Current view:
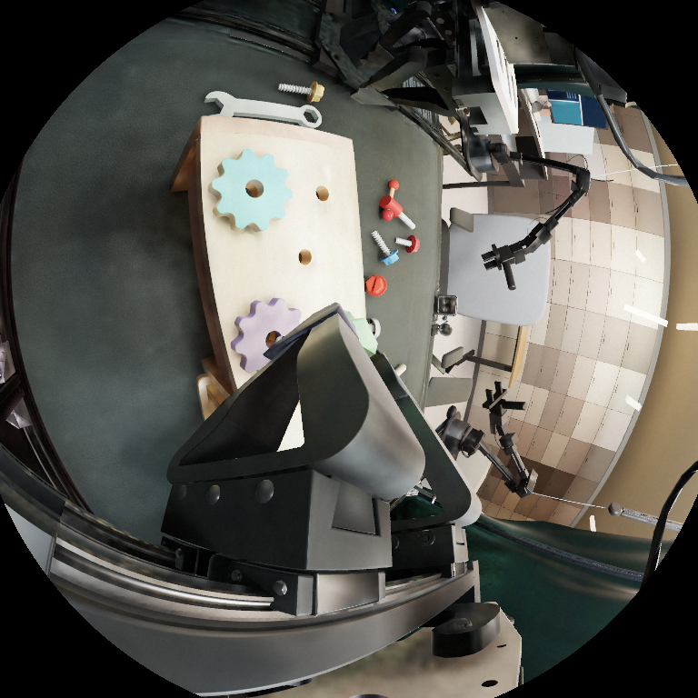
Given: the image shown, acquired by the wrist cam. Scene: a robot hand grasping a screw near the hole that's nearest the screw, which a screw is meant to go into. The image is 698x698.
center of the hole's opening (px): (273, 340)

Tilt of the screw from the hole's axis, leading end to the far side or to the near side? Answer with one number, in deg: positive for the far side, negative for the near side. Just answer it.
+4

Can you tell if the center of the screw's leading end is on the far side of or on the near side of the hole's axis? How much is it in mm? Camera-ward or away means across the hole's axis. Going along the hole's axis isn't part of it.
near side, 4 mm

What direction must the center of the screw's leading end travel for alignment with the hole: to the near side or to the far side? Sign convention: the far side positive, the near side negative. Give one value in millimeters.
+4
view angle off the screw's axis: 31°
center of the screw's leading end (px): (281, 344)
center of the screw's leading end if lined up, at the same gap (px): (287, 345)
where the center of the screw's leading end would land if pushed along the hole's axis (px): (268, 339)
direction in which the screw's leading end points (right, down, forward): [-0.72, -0.03, 0.69]
